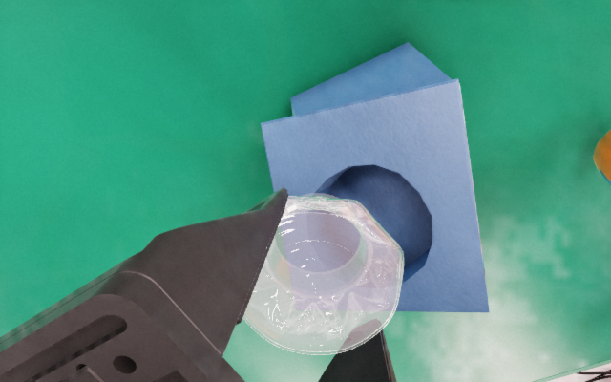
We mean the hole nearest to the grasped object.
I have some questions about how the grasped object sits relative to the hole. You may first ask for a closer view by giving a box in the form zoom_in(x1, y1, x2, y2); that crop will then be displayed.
zoom_in(190, 62, 510, 382)
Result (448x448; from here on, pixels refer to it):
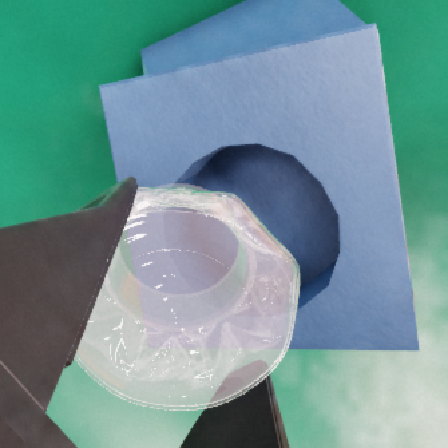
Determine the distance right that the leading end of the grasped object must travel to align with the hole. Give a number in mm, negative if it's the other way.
+20
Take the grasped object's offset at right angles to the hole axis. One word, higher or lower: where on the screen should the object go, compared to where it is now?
higher
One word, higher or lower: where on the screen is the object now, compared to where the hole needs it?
lower
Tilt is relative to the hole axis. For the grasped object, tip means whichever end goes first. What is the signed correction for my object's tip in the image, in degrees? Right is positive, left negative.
19.7°
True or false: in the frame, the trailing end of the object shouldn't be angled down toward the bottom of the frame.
True
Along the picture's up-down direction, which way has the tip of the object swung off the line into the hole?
Upward
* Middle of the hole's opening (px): (246, 233)
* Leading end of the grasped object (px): (178, 242)
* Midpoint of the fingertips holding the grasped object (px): (187, 289)
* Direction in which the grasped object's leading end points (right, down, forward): [0.05, -0.35, 0.94]
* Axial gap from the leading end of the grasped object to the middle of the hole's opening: 8 mm
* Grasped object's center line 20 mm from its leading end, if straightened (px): (153, 261)
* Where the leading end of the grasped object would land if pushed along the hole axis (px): (187, 235)
